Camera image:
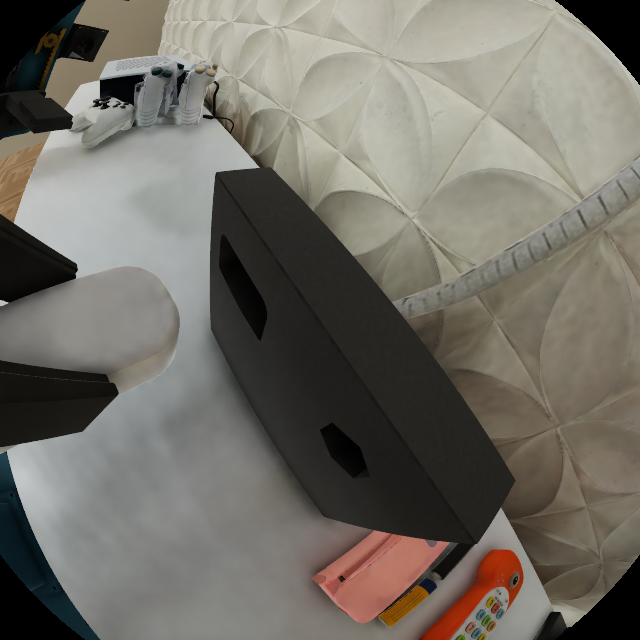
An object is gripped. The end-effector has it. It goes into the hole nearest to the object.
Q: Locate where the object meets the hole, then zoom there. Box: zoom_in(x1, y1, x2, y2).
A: zoom_in(0, 100, 390, 490)
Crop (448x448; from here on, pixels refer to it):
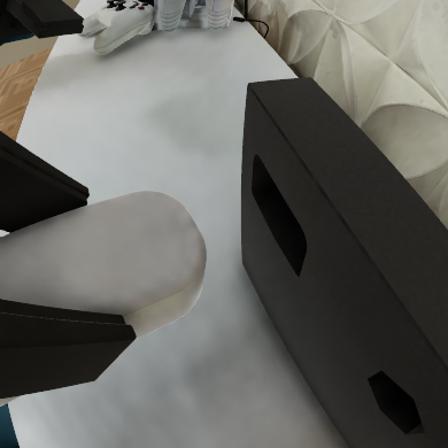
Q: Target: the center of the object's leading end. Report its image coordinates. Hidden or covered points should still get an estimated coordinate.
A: [194, 238]
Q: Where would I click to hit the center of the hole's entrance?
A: [274, 213]
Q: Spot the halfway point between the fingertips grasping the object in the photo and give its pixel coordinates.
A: [82, 277]
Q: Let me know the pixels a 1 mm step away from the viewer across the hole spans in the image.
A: 0.9
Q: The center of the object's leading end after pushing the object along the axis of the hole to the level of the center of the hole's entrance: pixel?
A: [274, 212]
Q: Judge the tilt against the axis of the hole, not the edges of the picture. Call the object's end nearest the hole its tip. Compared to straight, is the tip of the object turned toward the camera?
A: No
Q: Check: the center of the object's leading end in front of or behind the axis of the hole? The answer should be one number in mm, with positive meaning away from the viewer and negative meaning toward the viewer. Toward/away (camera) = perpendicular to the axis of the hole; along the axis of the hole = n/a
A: 0.0
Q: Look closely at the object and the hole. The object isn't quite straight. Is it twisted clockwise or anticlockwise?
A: clockwise
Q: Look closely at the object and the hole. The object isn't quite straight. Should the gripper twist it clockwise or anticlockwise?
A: anticlockwise
